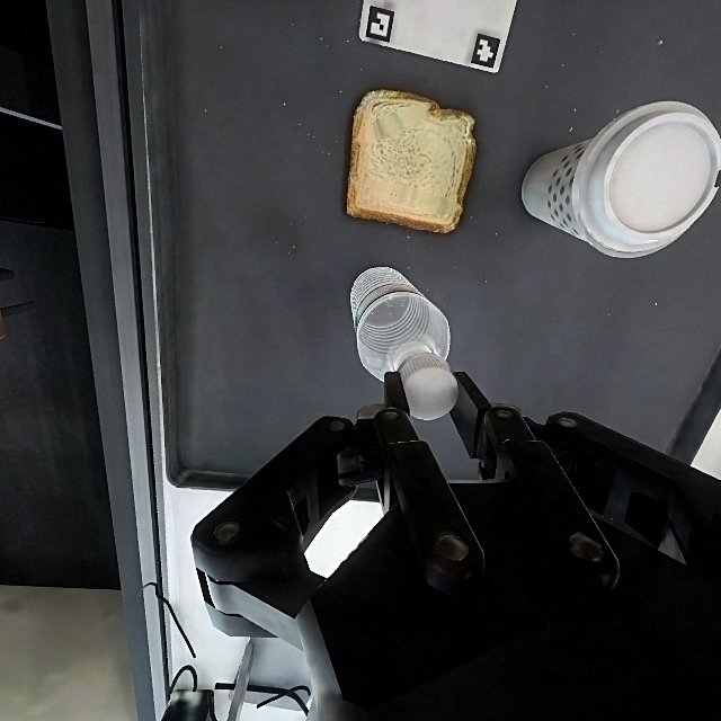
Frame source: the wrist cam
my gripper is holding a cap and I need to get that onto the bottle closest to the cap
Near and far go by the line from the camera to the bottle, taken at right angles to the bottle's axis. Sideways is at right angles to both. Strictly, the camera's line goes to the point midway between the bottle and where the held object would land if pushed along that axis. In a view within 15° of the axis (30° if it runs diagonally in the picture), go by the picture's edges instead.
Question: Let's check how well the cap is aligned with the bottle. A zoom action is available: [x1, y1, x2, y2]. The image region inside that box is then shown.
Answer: [380, 310, 500, 430]
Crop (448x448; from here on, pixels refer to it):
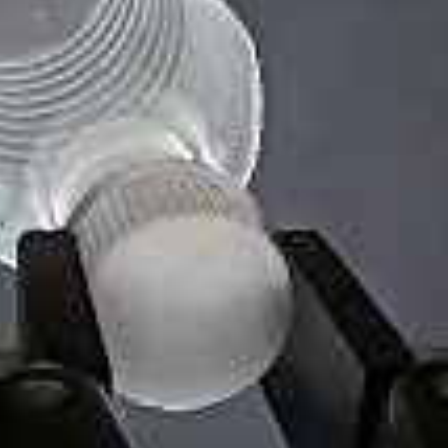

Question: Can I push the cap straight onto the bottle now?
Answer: No. Move the cap 5 mm farther from the camera. Then slide it straight on.
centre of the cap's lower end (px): (160,258)
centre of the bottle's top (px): (140,221)
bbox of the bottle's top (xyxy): [62, 148, 217, 291]
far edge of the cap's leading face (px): (202,344)
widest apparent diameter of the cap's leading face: 219 px
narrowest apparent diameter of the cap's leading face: 195 px
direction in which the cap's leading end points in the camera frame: [-0.03, -0.36, 0.93]
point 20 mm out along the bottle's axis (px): (169,282)
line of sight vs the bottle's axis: 26 degrees
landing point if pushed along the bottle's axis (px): (128,194)
